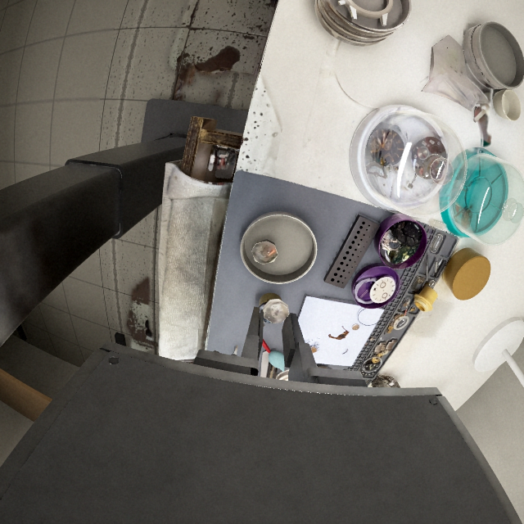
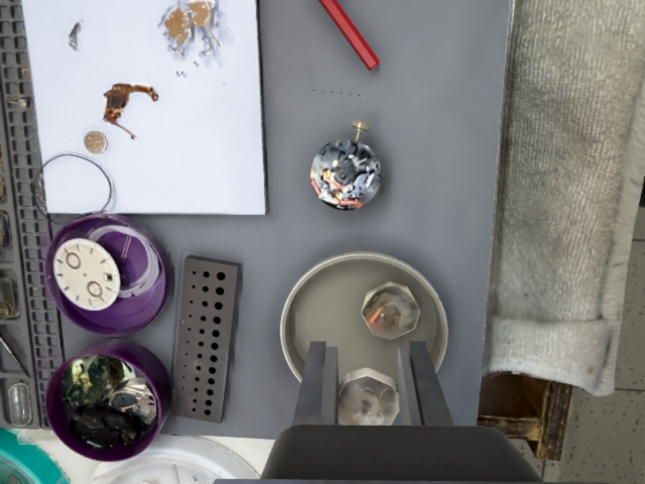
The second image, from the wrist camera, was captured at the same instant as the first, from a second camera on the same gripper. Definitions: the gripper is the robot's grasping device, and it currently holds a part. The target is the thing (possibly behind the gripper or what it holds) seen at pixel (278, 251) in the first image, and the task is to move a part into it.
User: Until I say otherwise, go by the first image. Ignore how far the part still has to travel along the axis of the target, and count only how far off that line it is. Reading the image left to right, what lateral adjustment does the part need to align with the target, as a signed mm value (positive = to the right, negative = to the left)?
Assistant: +3.1 mm

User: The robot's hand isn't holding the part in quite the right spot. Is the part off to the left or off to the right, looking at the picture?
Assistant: It's off to the left.

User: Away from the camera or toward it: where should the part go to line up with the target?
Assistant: Toward it

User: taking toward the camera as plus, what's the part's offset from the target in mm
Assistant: -10.0 mm

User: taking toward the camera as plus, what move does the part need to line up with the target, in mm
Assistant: +10.0 mm
